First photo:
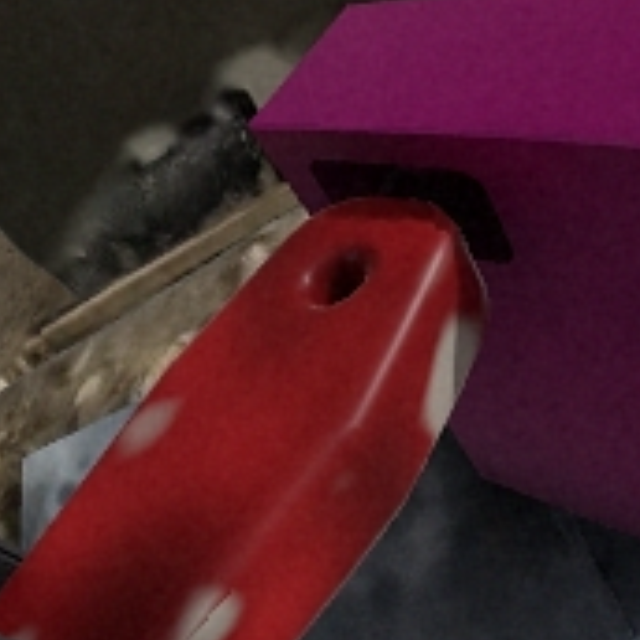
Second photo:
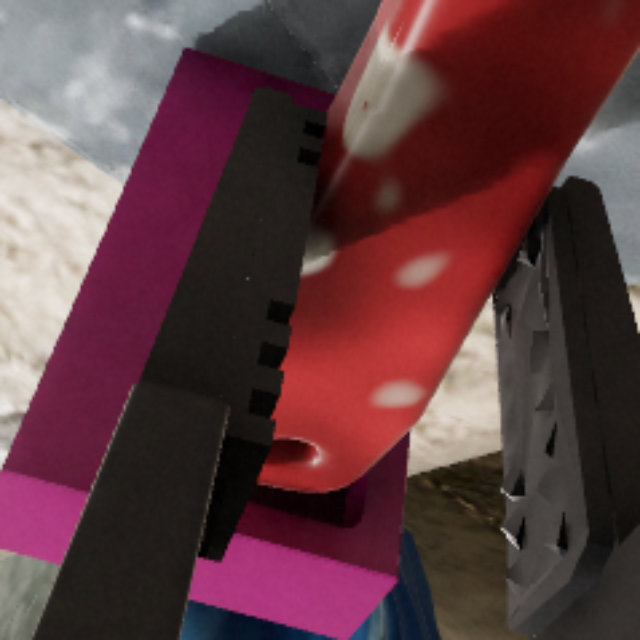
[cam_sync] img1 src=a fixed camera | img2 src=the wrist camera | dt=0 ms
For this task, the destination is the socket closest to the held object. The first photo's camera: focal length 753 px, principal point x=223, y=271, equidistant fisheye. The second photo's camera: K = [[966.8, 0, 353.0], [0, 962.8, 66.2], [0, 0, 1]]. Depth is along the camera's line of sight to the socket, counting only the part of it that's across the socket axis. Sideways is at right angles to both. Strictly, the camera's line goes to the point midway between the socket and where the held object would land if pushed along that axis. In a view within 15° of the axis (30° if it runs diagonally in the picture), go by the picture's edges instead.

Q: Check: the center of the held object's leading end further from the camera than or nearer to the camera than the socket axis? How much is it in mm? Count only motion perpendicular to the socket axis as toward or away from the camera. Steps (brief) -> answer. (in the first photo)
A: The first photo: leading end at x=418, y=232, socket at x=407, y=209
The second photo: leading end at x=276, y=446, socket at x=288, y=463
Let g be the gap along the axis, d the offset away from the first photo's camera, and s the offset to the right in the first photo
s ≈ 2.3 mm
In the first photo it looks 1.3 mm out along the axis: 0.86 g + 0.51 d - 0.01 s = 1.3
In the second photo it looks 1.0 mm out along the axis: 0.49 g + 0.78 d + 0.38 s = 1.0
Solving: g = 2.3 mm, d = -1.3 mm
Final answer: 1.3 mm nearer
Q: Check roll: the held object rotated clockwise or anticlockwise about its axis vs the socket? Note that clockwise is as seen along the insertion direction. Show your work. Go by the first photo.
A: Across its leading end, its midline runs from x=394, y=188 to x=440, y=272
Matched to the socket, that would run from x=397, y=188 to x=437, y=272
So it's rolled about 3° anticlockwise
Final answer: Anticlockwise
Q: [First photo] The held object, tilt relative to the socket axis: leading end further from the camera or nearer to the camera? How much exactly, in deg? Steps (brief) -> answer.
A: If it were straight, the held object would be seen about 61° from end-on
It's seen about 58° from end-on
Its back end leans 61 - 58 = 3° nearer to the camera, so its leading end points further from the camera
Final answer: 3° further
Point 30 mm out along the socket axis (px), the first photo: x=252, y=440
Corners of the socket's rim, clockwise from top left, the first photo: x=301, y=158, x=478, y=171, x=519, y=266, x=353, y=238
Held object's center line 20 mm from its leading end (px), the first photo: x=315, y=380
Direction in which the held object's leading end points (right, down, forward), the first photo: [0.59, -0.72, 0.36]
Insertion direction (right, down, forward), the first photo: [0.57, -0.76, 0.32]
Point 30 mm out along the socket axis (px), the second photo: x=350, y=351
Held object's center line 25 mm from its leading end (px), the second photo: x=322, y=361
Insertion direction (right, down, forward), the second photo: [-0.30, 0.72, 0.63]
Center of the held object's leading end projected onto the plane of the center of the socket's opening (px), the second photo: x=272, y=454
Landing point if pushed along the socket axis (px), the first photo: x=428, y=216
